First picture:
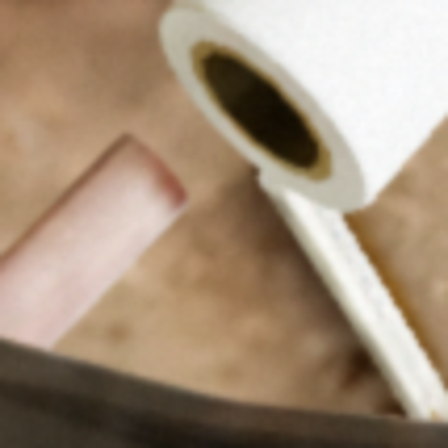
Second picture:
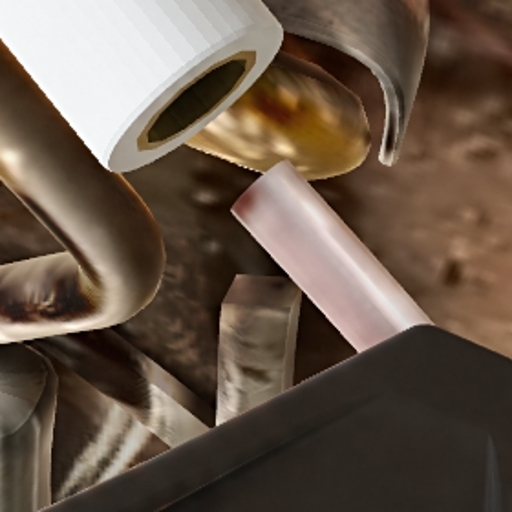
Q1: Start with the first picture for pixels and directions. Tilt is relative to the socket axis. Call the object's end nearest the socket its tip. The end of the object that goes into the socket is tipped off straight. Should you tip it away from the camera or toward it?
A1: away

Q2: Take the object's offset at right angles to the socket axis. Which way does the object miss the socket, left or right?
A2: left

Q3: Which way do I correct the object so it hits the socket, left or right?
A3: right
